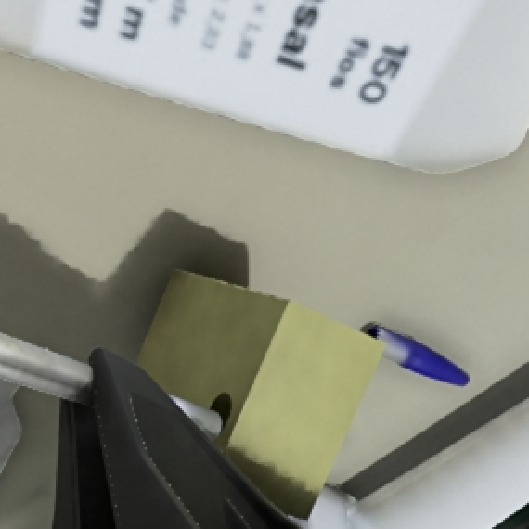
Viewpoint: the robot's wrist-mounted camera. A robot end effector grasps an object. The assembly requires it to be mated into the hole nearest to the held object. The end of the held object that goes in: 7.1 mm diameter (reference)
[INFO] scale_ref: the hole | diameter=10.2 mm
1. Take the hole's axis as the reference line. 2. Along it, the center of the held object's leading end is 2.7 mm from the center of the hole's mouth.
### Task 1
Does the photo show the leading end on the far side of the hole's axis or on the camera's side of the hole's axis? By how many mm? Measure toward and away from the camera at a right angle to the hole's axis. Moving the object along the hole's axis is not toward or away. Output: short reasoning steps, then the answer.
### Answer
Leading end at x=209, y=426, hole at x=218, y=413
Gap along the axis ≈ 2.7 mm
Pushed straight in, it lands at x=219, y=429
Its miss has a component of 5.8 px towards the camera
Scale that way ≈ 2.13 px/mm
Offset = 5.8 / 2.13 = 2.7 mm
Final answer: Camera's side, 2.7 mm
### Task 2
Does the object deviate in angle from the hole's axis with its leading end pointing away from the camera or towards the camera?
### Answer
Away
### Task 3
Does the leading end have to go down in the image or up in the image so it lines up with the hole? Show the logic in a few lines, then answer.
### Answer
Leading end at x=209, y=426, hole at x=218, y=413
Gap along the axis ≈ 2.7 mm
Pushed straight in, it lands at x=219, y=429
Its miss has a component of 14.7 px down in the image
Scale that way ≈ 4.46 px/mm
Offset = 14.7 / 4.46 = 3.3 mm
Final answer: Up
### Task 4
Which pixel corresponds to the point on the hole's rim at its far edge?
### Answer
x=208, y=410
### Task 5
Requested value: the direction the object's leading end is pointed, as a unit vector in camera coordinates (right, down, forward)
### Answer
[0.67, 0.26, 0.70]
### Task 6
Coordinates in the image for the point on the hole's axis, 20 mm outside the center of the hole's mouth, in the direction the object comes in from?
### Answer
x=140, y=386
